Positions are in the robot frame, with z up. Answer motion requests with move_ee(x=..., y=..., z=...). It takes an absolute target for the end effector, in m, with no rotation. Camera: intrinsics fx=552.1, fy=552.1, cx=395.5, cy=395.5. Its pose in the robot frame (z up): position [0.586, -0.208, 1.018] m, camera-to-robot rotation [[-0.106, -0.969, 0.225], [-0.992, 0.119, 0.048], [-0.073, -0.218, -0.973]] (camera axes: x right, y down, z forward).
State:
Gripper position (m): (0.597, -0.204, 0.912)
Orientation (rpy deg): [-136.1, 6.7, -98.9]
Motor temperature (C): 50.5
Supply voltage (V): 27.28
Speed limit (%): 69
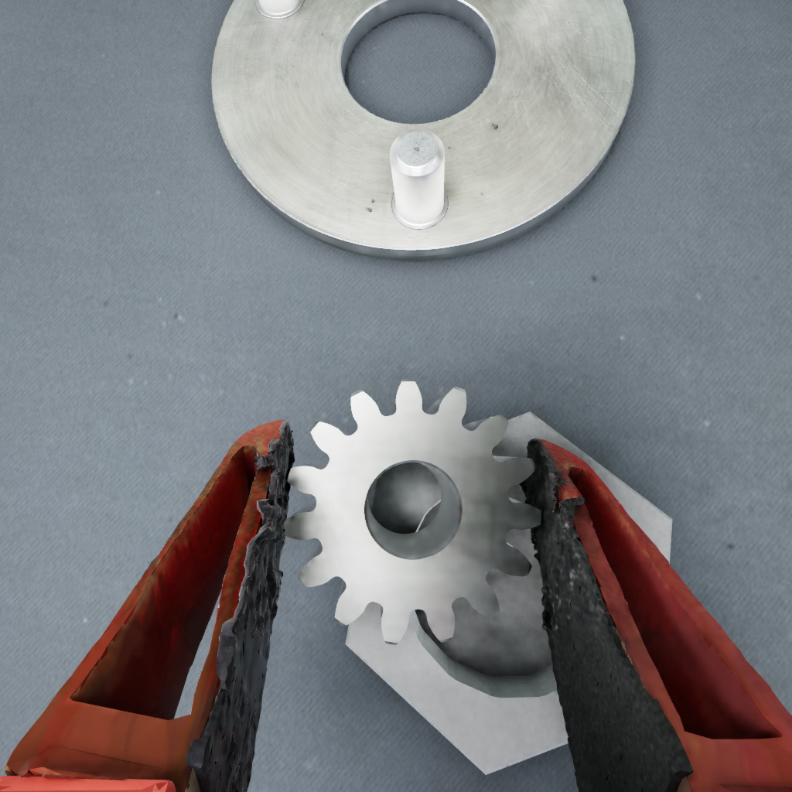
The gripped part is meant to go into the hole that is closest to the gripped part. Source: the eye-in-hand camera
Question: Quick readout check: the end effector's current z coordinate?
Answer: 0.912
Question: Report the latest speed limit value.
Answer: 69%
